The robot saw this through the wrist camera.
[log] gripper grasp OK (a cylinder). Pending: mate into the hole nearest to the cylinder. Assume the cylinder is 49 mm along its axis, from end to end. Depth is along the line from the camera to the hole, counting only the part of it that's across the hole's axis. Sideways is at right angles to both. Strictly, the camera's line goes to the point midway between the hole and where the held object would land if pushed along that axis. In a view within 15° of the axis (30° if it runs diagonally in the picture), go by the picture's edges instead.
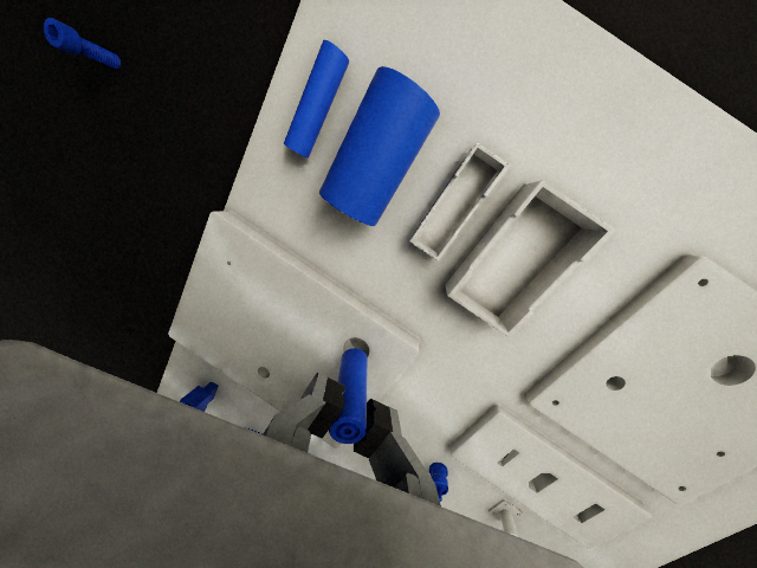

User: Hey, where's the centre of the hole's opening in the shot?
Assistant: (356, 349)

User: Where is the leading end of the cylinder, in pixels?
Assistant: (354, 358)

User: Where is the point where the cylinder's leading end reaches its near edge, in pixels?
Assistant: (359, 348)

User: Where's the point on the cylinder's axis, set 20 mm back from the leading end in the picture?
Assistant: (352, 382)

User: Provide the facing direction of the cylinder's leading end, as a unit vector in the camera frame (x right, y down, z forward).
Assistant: [-0.03, -0.36, 0.93]

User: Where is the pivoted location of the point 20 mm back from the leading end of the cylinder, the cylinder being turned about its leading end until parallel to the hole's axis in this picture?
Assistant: (344, 379)

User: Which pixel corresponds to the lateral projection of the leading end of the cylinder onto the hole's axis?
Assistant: (354, 354)

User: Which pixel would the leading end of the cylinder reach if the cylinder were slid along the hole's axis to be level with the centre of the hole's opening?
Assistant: (356, 354)
